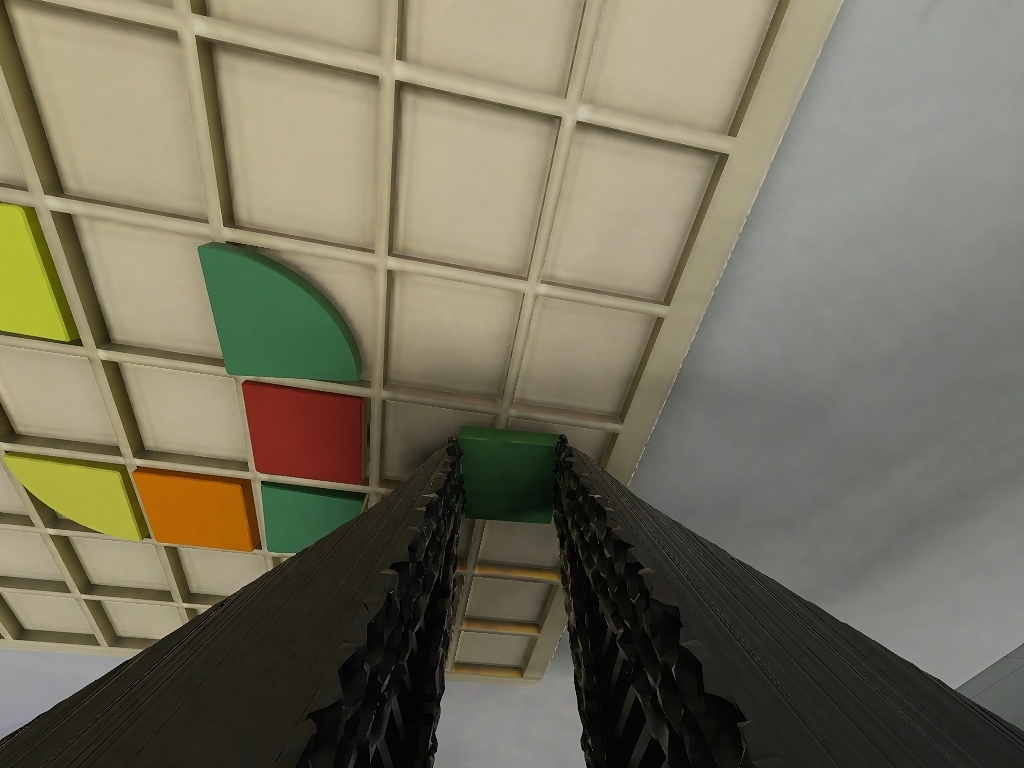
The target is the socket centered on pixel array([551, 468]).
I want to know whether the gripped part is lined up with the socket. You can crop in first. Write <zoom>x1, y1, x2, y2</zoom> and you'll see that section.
<zoom>310, 320, 690, 700</zoom>
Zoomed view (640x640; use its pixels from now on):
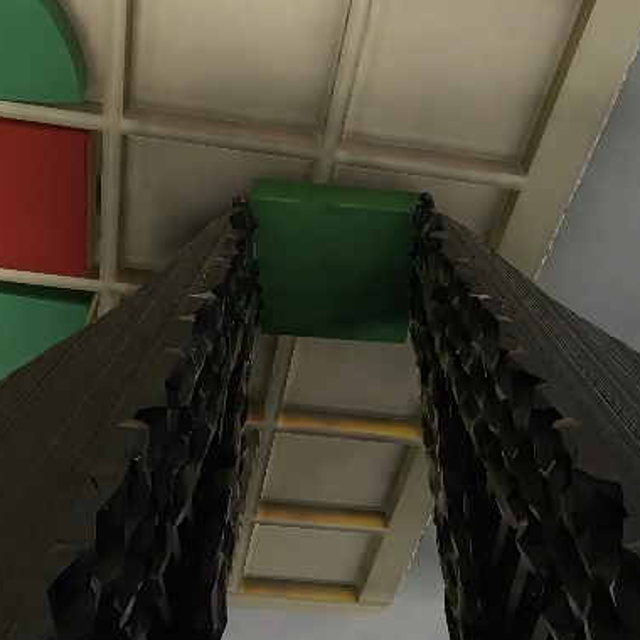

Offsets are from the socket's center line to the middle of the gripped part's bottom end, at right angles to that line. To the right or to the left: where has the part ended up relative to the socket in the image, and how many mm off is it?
To the left, 11.2 mm

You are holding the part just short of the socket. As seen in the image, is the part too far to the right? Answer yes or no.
No

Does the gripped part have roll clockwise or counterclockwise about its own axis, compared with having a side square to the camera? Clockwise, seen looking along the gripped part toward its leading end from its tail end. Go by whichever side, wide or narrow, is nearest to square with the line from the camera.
Clockwise

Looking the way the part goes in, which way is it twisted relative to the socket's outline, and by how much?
Counterclockwise, 4°

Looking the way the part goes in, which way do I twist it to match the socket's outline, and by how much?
Clockwise, 4°

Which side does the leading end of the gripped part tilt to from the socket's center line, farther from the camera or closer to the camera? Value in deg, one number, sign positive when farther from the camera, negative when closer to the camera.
0

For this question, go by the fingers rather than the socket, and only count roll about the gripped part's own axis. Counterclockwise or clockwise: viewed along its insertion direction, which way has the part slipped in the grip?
It has slipped clockwise in the grip.

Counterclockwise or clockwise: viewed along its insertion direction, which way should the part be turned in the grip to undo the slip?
It should be turned counterclockwise in the grip.

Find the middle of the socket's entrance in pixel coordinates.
(407, 250)

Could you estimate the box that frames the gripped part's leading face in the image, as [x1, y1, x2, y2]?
[243, 176, 433, 322]

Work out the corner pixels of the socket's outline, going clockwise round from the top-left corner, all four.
(334, 162), (521, 190), (468, 325), (303, 305)

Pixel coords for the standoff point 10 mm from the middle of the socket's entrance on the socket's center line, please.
(414, 298)

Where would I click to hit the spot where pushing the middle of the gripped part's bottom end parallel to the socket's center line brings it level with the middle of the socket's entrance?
(333, 252)
